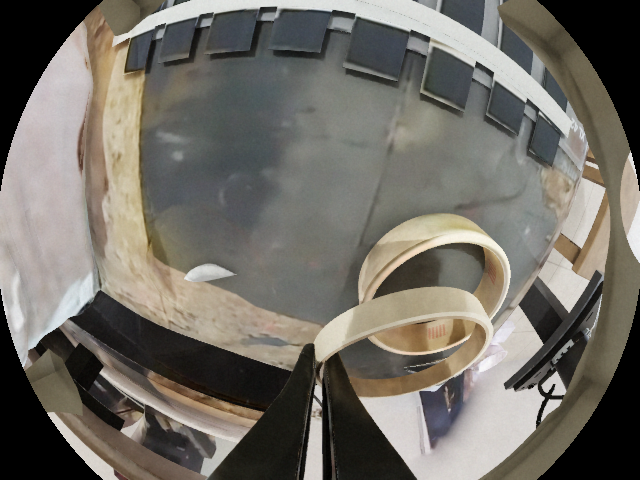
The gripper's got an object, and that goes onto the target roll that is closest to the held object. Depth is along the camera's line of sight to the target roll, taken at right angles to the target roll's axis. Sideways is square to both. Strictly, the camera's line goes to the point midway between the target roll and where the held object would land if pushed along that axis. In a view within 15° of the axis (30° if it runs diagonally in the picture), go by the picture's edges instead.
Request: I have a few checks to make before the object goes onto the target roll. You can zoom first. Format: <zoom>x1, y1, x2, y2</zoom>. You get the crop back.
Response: <zoom>210, 120, 560, 470</zoom>
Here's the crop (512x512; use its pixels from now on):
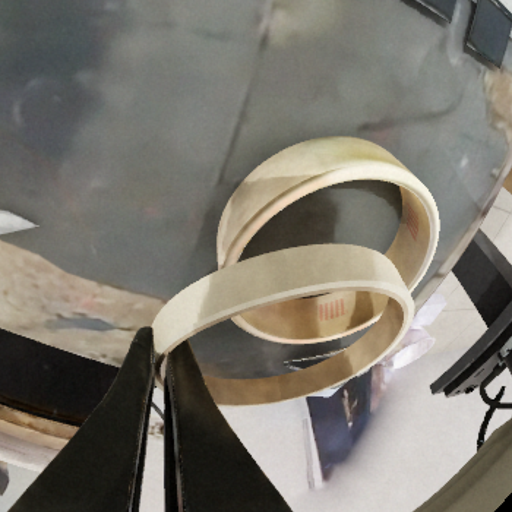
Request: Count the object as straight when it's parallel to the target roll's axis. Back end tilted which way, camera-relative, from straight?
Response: Away from the camera.
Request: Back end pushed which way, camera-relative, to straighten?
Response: Toward the camera.
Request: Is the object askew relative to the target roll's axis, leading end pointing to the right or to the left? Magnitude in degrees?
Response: 1° left
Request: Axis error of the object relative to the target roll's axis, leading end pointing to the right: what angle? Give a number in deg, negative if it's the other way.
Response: -1
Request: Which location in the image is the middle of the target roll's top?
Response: (338, 276)
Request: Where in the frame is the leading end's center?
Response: (280, 335)
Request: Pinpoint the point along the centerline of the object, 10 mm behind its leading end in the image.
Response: (285, 360)
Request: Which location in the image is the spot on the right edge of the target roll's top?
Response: (440, 230)
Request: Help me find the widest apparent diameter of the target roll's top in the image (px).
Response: 237
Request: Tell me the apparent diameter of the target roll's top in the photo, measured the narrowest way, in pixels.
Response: 157
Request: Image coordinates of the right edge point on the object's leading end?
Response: (399, 288)
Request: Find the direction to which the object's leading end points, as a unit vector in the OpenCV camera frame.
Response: [0.04, -0.54, 0.84]
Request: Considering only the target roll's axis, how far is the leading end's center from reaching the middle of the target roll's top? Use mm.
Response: 18.6 mm
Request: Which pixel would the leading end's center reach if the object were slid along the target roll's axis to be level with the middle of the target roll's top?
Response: (273, 294)
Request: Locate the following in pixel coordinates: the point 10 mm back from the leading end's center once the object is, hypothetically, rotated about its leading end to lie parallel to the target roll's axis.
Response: (284, 359)
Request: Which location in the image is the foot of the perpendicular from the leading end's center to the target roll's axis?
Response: (353, 314)
